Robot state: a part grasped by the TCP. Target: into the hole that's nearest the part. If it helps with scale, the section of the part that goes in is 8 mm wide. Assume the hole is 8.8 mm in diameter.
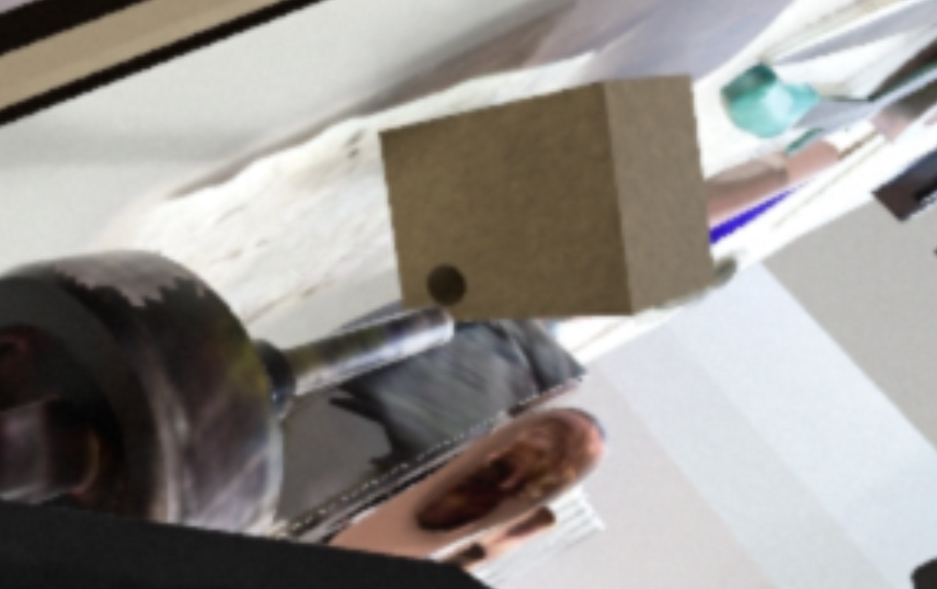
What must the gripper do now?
Tilt the part's rear end 5.2 degrees farther from the camera, pivoting on its leading end. Move the part 7 mm up in the image and 5 mm farther from the camera. Then guide it straight in.
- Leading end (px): (436, 324)
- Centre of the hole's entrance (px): (446, 285)
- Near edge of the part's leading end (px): (455, 319)
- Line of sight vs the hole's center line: 32.7 degrees
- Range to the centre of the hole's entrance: 21.6 cm
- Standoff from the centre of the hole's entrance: 15 mm
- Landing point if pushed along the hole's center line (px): (477, 311)
